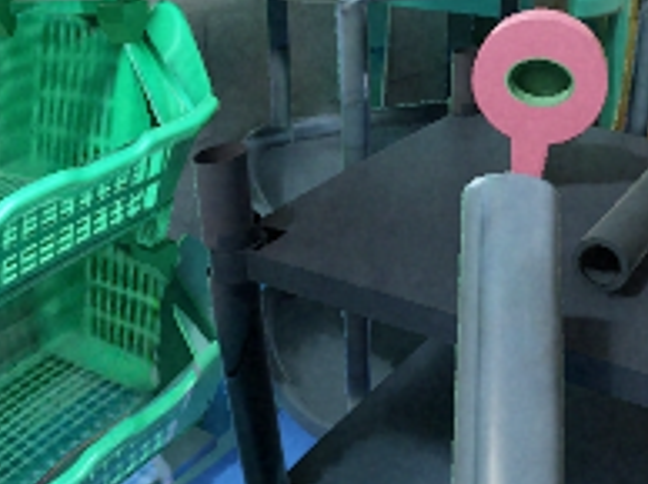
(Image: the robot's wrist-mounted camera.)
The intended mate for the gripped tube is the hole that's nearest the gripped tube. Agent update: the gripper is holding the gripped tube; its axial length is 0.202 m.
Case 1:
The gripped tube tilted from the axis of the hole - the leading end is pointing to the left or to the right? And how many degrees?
Left, 5 degrees

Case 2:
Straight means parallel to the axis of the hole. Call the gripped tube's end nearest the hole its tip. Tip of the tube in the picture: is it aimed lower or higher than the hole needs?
higher

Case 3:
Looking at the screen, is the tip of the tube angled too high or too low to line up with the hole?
Too high

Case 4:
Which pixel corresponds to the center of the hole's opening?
(539, 82)

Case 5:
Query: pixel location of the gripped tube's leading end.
(510, 194)

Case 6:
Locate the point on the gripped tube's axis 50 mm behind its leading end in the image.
(510, 318)

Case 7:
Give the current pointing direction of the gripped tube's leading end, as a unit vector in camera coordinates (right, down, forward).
[0.03, -0.91, 0.41]

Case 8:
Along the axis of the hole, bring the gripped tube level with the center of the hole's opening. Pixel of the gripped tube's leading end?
(540, 77)

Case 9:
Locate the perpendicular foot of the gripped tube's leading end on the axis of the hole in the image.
(509, 202)

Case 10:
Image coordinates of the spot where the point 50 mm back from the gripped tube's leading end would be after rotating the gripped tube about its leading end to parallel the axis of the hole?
(494, 258)
